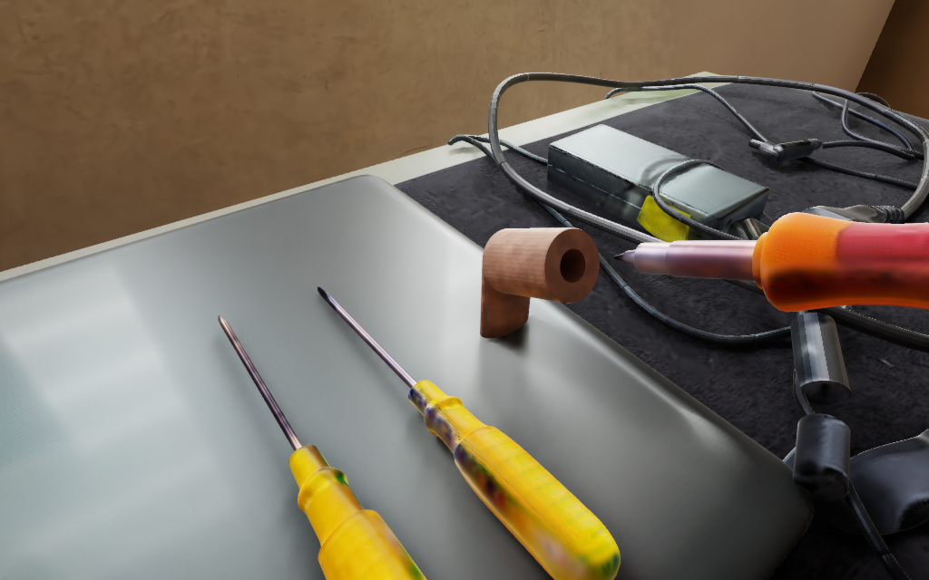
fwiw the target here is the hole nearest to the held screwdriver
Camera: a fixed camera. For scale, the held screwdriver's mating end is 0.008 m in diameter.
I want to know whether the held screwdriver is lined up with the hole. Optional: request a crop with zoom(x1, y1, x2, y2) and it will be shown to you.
zoom(510, 170, 760, 420)
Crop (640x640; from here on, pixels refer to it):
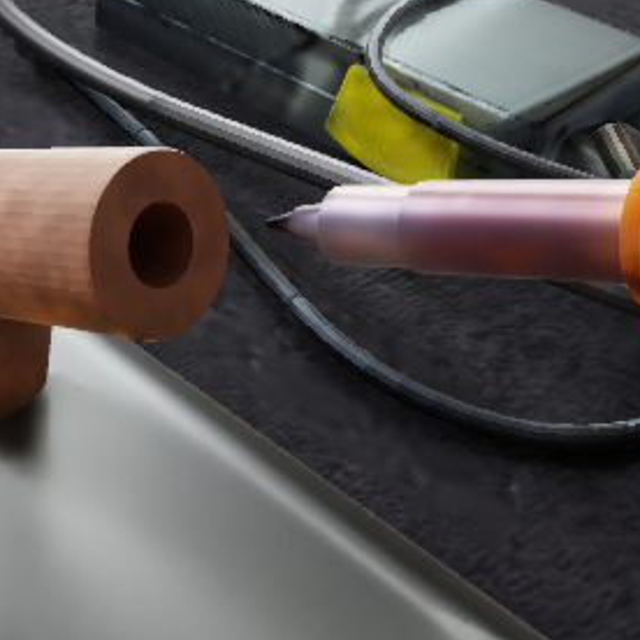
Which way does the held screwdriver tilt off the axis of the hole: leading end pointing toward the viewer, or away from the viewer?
toward
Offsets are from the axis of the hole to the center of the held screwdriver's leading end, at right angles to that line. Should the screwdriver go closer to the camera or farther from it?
Farther
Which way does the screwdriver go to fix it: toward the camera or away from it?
Away from the camera, 2.0 mm.
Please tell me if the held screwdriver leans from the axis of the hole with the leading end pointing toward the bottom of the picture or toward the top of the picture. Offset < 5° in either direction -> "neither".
neither
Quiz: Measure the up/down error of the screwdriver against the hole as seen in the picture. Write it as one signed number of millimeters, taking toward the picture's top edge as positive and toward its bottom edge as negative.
+2.9 mm
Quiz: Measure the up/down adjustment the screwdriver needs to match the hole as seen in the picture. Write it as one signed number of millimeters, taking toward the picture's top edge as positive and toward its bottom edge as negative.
-2.9 mm
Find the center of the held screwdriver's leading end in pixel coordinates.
x=268, y=223
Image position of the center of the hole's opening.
x=161, y=245
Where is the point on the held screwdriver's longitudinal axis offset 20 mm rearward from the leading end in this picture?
x=465, y=228
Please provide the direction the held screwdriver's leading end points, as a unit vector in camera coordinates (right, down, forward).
[-0.60, -0.07, 0.79]
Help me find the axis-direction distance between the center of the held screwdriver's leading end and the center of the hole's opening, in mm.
16.5
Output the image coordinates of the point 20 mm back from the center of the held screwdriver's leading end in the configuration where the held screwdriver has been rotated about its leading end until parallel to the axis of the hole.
x=452, y=233
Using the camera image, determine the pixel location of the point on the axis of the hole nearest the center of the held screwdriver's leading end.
x=280, y=254
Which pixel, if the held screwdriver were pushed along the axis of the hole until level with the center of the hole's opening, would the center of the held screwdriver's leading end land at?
x=149, y=217
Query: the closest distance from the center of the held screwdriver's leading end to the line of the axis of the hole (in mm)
3.5
